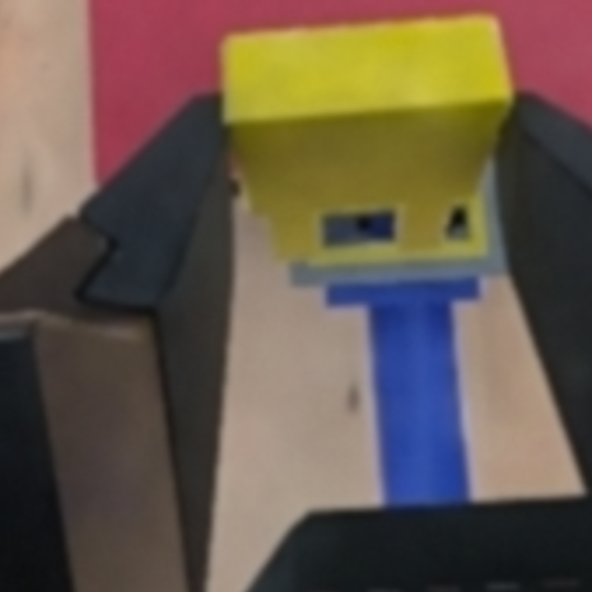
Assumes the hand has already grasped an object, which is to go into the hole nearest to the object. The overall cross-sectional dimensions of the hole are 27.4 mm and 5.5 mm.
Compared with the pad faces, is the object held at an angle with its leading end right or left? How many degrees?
1° right
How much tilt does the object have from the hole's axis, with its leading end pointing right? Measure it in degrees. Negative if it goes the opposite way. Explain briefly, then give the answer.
Leading end at (356, 250)
50 mm back along its center line: (362, 111)
If it were straight, that would be at (276, 289)
The difference has a component of 76.5 px right
At about 8.72 px/mm, that's 76.5 / 8.72 = 8.8 mm
Its back end leans asin(8.8 / 50) = 10° that way, so its leading end points left
So: -10
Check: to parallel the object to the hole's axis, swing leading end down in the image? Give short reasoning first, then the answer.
Leading end at (356, 250)
50 mm back along its center line: (362, 111)
If it were straight, that would be at (276, 289)
The difference has a component of 177.5 px up in the image
At about 9.07 px/mm, that's 177.5 / 9.07 = 19.6 mm
Its back end leans asin(19.6 / 50) = 23° that way, so its leading end points down in the image
So: no
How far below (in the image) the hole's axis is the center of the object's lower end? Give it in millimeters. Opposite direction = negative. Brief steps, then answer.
Leading end at (356, 250), hole at (393, 227)
Gap along the axis ≈ 28.7 mm
Pushed straight in, it lands at (382, 237)
Its miss has a component of 10.1 px down in the image
Scale that way ≈ 5.39 px/mm
Offset = 10.1 / 5.39 = 1.9 mm
So: +1.9
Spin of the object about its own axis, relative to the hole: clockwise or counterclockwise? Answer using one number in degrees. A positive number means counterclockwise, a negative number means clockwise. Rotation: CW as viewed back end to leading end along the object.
+3
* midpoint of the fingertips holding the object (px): (361, 134)
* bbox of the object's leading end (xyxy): [279, 236, 433, 265]
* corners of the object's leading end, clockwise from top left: (279, 249), (431, 236), (433, 251), (280, 265)
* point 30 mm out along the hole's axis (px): (368, 239)
